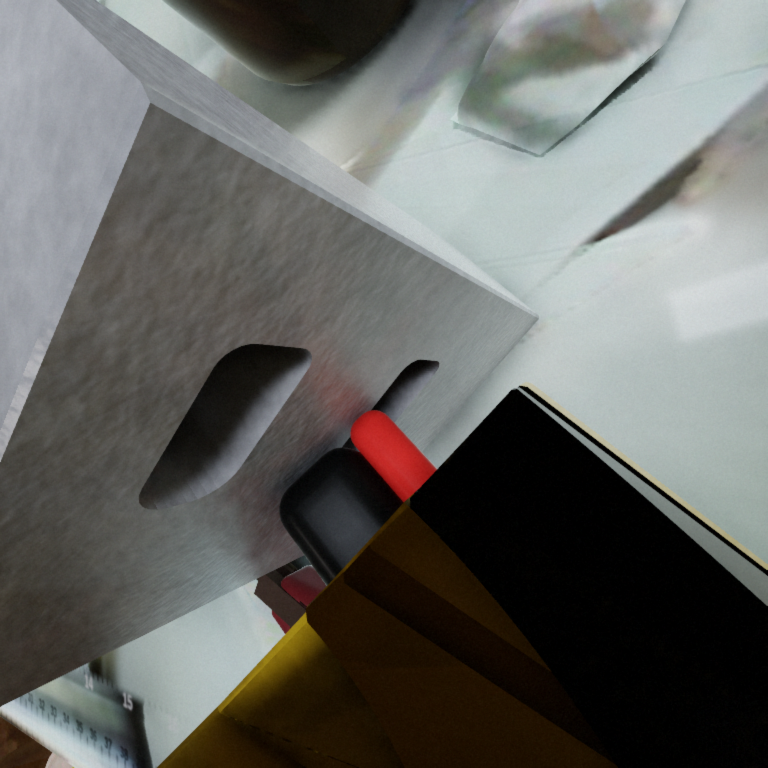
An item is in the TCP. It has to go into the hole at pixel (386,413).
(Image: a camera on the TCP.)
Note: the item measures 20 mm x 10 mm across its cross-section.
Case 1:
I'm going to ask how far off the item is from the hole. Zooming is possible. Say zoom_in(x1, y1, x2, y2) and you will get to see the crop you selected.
zoom_in(100, 260, 500, 660)
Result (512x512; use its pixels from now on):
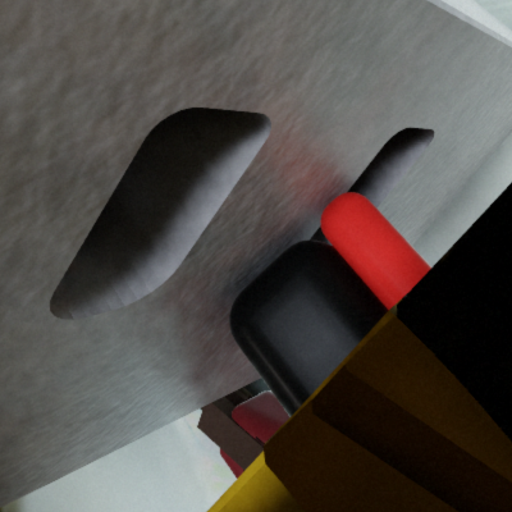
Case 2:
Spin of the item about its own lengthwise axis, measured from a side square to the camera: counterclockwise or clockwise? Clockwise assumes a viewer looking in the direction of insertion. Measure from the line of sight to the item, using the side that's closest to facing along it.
counterclockwise
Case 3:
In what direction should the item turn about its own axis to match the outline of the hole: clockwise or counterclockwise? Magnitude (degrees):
counterclockwise, 24°
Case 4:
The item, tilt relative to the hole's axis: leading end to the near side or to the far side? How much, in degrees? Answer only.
near side, 2°
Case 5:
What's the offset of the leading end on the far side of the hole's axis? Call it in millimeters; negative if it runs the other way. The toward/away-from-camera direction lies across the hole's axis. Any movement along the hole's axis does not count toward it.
-4.4
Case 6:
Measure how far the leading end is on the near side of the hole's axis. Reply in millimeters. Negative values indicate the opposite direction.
+4.4
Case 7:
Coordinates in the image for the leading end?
(293, 249)
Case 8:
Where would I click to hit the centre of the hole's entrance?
(366, 196)
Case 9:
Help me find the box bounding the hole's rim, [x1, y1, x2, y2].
[303, 127, 434, 258]
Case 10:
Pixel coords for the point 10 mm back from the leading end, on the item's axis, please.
(352, 320)
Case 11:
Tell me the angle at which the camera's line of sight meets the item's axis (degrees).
72°
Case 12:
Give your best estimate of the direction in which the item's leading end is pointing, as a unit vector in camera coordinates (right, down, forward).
[-0.65, -0.68, 0.35]
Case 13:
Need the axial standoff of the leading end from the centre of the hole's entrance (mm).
0.5 mm
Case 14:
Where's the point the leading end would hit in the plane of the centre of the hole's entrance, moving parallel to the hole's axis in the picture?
(290, 245)
